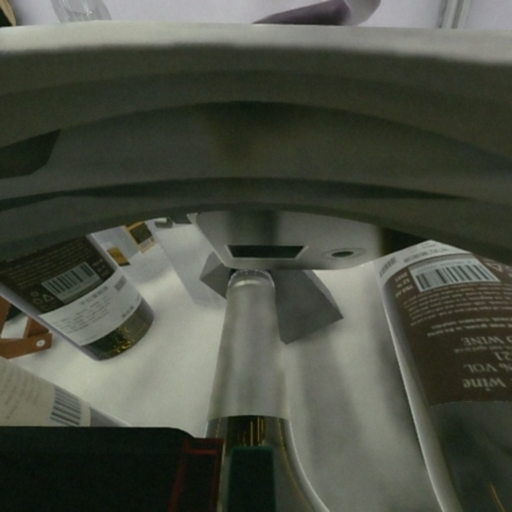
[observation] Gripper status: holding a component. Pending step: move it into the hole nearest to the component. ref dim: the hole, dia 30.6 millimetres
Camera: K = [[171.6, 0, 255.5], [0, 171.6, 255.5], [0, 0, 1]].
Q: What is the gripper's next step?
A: Swing the component's back end 6 degrees nearer to the camera, pivoting on its leading end. Then slide it straight in.

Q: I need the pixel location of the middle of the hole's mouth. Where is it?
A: [251, 278]

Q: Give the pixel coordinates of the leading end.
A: [251, 281]

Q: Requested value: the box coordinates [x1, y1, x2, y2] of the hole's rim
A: [228, 259, 273, 295]

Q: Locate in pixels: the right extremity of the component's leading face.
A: [272, 281]

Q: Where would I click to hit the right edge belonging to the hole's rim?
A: [273, 278]

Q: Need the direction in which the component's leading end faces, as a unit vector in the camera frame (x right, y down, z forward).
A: [-0.01, -0.61, 0.79]

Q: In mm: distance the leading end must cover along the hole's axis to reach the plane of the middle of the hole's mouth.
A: 2.9 mm

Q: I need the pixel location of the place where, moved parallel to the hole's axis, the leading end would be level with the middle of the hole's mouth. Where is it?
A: [251, 278]

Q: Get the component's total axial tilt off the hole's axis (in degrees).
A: 6
